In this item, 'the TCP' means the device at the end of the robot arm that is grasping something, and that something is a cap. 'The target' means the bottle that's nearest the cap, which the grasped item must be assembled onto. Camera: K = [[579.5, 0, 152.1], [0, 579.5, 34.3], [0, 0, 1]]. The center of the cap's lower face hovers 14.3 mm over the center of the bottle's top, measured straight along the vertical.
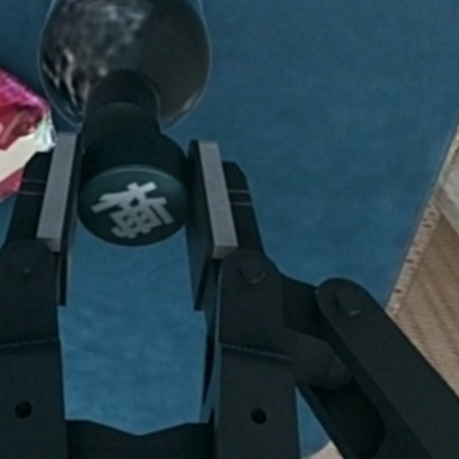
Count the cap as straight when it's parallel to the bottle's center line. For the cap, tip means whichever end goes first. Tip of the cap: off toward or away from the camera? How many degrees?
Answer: Toward, 6°
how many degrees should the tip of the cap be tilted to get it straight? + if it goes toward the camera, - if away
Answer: -6°
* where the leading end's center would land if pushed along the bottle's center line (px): (134, 138)
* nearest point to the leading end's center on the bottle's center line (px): (119, 167)
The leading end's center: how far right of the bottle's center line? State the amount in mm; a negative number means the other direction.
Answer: 4
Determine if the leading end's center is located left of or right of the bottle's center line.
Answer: right
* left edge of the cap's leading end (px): (79, 167)
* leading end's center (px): (134, 168)
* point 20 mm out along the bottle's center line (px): (118, 180)
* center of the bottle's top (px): (121, 137)
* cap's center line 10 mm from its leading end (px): (134, 195)
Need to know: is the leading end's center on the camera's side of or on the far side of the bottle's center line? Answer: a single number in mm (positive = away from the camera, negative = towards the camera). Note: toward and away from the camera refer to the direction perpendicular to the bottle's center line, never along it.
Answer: 0
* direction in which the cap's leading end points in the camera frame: [-0.03, -0.52, 0.86]
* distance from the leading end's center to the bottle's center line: 4 mm
